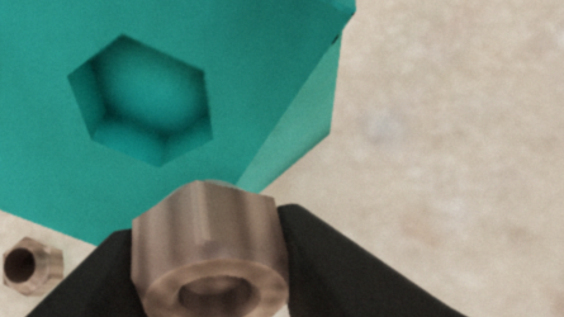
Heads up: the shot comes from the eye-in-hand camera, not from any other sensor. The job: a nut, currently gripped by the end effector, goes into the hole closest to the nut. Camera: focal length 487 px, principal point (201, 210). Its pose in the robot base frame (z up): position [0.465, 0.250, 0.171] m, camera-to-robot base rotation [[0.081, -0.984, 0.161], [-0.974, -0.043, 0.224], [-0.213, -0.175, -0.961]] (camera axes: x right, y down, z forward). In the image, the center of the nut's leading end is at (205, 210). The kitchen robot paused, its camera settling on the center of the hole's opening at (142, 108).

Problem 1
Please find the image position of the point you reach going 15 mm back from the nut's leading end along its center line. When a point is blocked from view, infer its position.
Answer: (215, 298)
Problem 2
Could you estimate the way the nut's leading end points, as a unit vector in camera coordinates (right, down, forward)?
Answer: [-0.08, -0.74, 0.66]
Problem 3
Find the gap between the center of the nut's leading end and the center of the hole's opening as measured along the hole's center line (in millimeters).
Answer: 20.1 mm
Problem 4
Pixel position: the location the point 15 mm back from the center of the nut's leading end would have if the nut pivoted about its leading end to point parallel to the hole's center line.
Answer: (184, 297)
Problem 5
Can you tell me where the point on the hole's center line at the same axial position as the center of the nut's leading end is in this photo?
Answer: (106, 189)
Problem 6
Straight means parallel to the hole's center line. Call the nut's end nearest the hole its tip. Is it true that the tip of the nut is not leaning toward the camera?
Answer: Yes
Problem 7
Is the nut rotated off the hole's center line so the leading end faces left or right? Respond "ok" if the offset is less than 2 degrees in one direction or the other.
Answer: left
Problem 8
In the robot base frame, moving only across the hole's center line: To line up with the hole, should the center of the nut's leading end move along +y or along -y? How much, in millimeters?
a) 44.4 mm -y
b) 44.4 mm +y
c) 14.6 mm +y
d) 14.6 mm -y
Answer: c
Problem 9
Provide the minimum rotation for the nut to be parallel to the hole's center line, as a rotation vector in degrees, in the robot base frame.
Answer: [-8, 2, -13]
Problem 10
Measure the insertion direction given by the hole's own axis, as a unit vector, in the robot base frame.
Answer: [0.85, 0.00, -0.53]
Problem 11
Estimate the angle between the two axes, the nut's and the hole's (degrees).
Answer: 15 degrees
